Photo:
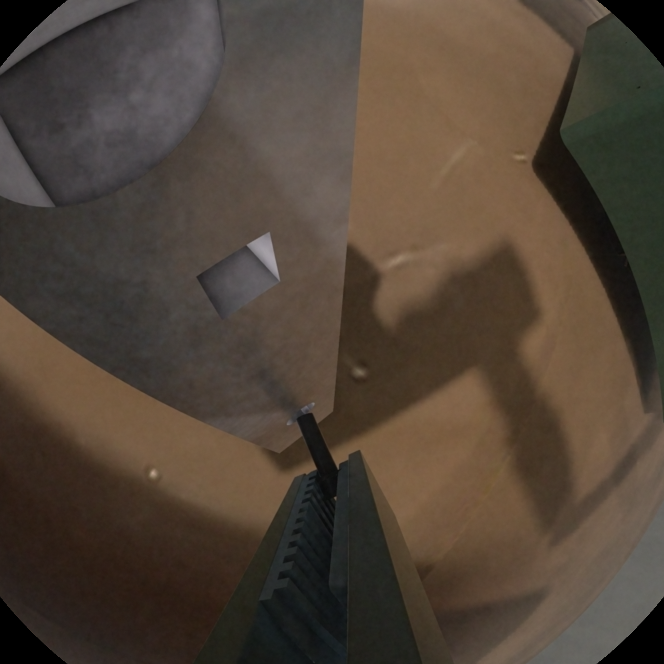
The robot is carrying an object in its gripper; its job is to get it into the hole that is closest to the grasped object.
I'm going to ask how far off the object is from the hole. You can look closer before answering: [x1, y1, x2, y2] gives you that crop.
[250, 350, 420, 520]
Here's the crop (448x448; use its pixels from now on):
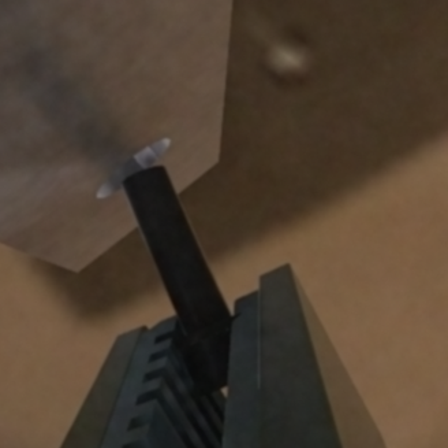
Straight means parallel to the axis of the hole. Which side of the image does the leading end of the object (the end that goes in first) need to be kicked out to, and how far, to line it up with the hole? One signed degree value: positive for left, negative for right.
16°
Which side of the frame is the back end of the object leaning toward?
Left
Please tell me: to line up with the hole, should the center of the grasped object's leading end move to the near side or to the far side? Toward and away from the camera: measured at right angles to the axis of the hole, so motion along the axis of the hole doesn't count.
far side
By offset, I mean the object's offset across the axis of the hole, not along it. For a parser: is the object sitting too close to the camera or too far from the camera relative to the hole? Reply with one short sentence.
It is too close to the camera.
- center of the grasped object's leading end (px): [143, 175]
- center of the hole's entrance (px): [133, 168]
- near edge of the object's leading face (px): [139, 170]
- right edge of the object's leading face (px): [165, 166]
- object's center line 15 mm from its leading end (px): [201, 309]
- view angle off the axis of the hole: 78 deg
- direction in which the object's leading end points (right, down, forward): [-0.40, -0.79, 0.46]
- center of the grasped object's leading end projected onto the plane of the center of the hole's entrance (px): [133, 164]
